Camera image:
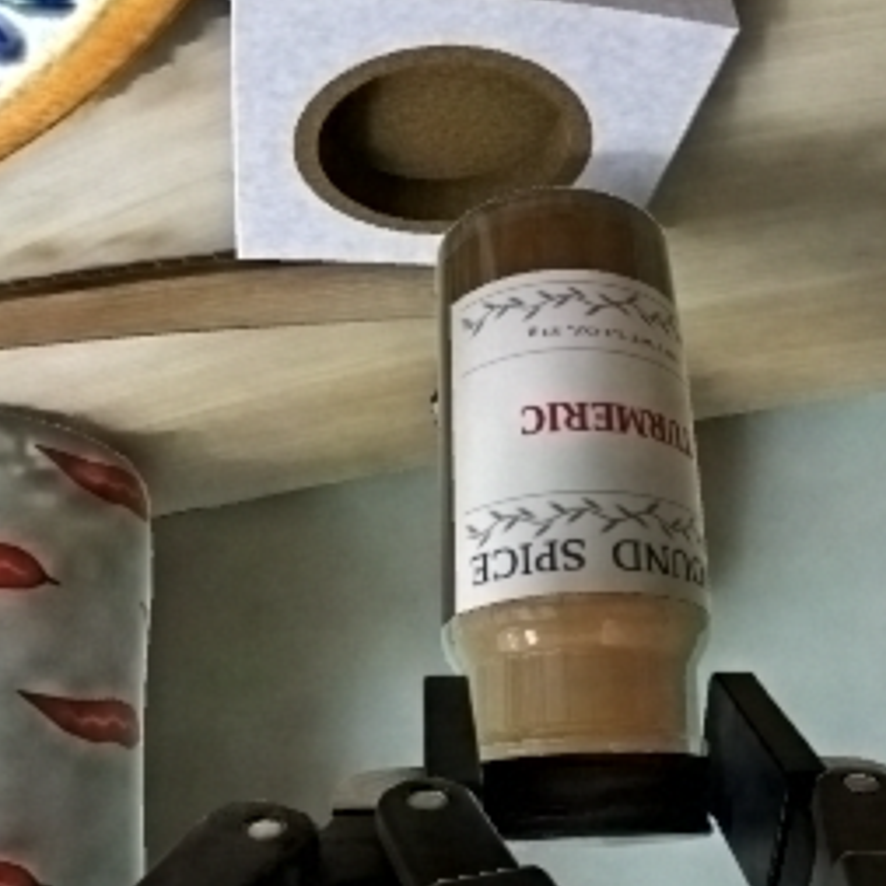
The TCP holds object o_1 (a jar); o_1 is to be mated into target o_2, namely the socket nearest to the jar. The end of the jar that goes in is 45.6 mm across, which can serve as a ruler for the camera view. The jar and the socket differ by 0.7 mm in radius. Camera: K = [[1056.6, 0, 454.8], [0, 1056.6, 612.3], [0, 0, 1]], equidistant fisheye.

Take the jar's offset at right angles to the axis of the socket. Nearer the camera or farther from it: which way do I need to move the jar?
Nearer the camera.

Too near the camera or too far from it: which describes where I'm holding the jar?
Too far from it.

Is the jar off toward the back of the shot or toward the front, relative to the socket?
Toward the back

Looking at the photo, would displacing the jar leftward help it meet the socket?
Yes

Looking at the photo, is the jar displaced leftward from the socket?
No

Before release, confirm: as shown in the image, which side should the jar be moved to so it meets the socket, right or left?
Left
